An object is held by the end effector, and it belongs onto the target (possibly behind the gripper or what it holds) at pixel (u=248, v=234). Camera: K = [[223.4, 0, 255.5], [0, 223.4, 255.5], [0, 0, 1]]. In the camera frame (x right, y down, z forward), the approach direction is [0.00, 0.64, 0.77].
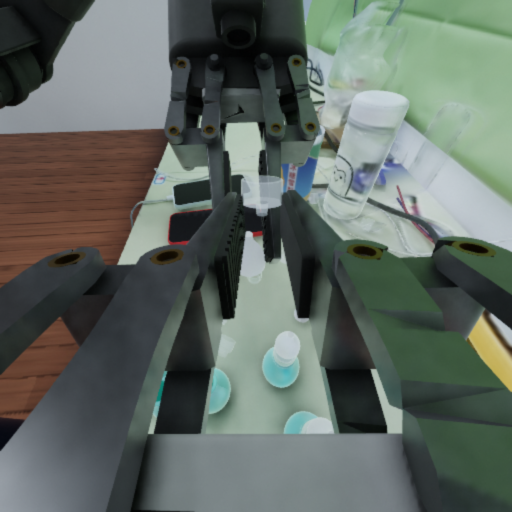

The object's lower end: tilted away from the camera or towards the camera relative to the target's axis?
Towards

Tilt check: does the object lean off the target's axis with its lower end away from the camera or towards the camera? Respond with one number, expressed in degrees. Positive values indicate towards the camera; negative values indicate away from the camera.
21

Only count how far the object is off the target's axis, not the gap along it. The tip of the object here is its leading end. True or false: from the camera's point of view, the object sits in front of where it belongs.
False

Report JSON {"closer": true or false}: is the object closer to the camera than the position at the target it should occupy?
{"closer": false}
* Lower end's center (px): (261, 214)
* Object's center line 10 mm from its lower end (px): (262, 194)
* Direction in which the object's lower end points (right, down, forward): [0.00, 0.87, 0.49]
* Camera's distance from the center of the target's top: 12.0 cm
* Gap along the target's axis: 12.2 mm
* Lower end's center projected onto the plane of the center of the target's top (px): (261, 232)
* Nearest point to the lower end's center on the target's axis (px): (247, 216)
